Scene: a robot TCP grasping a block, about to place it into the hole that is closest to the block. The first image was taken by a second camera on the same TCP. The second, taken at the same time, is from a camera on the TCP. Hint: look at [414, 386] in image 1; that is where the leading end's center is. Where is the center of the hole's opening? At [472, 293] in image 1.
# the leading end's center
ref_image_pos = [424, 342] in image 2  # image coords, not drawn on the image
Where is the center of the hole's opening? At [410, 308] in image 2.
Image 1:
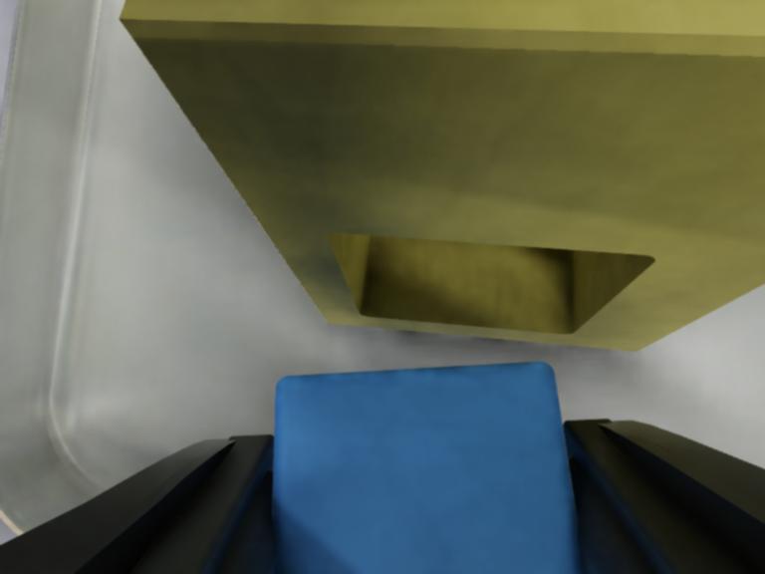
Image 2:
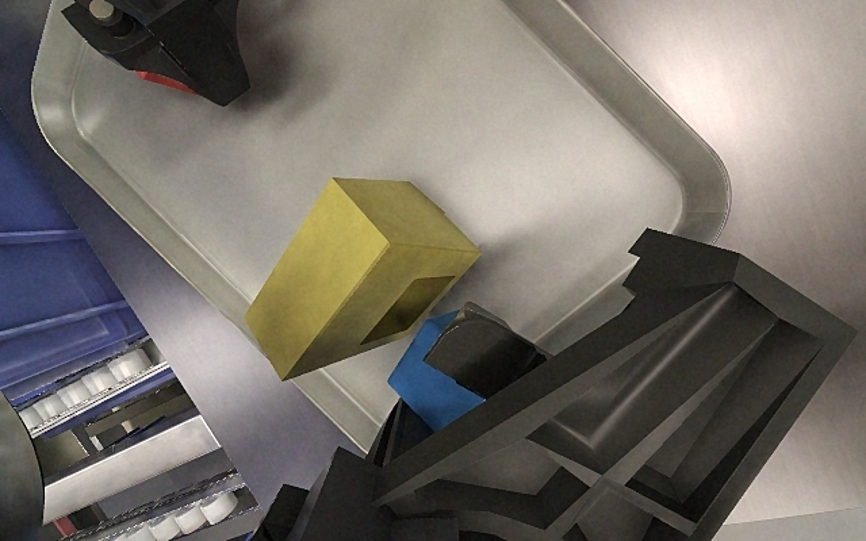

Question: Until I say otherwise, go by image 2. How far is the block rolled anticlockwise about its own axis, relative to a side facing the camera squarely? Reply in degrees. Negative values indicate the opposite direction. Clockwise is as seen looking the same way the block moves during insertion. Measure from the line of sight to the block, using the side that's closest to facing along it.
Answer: 29
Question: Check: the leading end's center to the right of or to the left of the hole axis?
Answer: left
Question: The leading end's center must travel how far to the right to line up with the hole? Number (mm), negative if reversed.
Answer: 5.1
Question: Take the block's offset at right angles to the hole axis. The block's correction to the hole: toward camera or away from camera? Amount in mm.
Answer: Toward camera, 7.7 mm.
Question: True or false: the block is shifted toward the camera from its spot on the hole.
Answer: False
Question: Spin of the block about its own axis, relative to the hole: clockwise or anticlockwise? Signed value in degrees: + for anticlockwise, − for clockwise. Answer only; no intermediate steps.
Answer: 0
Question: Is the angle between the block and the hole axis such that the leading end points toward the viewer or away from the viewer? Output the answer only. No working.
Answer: away
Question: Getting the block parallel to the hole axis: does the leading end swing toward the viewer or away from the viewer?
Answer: toward
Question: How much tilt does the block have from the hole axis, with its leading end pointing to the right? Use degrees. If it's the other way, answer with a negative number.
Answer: -8
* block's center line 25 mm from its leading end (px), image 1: [425, 555]
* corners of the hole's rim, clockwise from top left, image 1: [324, 231], [661, 256], [571, 335], [360, 316]
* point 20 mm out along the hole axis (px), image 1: [465, 418]
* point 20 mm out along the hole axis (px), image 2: [437, 340]
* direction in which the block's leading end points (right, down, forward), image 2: [-0.72, -0.58, 0.37]
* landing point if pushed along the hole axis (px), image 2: [405, 318]
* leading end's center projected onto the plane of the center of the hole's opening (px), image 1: [422, 297]
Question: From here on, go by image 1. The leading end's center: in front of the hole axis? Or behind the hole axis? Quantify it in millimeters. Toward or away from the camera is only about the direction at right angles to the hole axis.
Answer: behind, 4.1 mm
